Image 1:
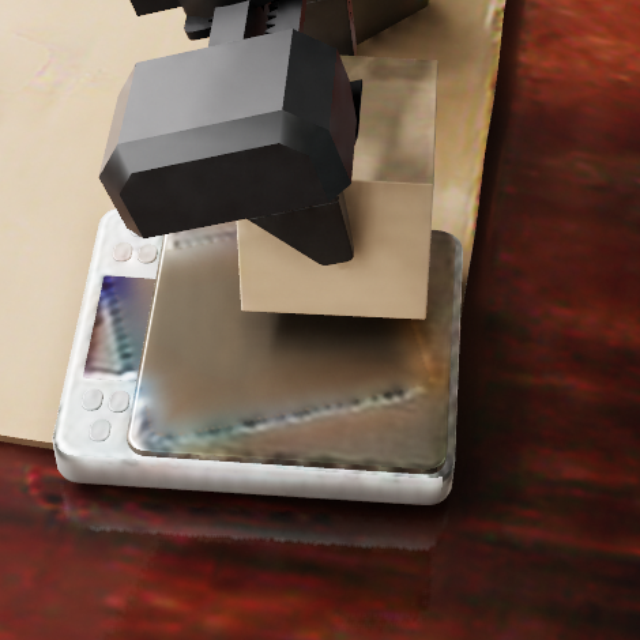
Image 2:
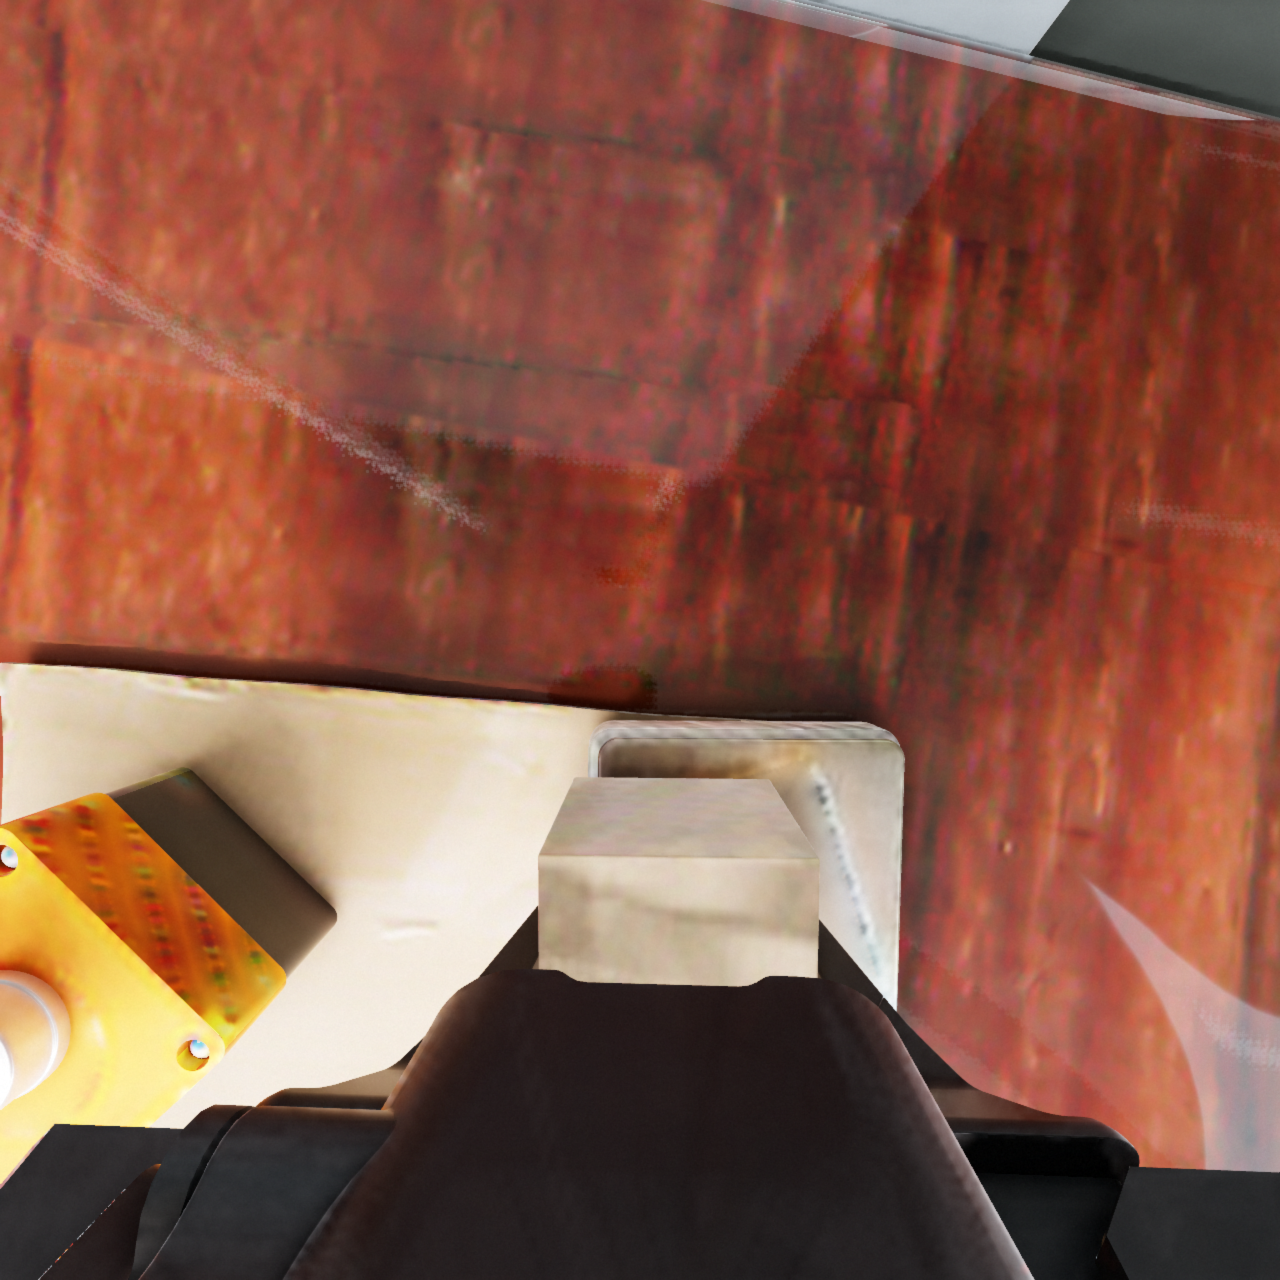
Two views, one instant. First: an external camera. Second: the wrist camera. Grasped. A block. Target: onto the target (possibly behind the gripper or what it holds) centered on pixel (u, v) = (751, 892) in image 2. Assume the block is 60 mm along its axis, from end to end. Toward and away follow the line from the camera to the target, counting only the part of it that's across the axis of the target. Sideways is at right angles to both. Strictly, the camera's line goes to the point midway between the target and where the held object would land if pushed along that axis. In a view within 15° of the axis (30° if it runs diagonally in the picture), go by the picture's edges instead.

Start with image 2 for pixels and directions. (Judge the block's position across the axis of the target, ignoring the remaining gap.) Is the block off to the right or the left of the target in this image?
The left

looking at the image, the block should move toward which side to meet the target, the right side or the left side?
the right side

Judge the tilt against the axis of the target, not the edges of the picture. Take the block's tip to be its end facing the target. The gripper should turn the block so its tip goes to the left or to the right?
So the tip goes to the left.

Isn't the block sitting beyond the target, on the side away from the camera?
No
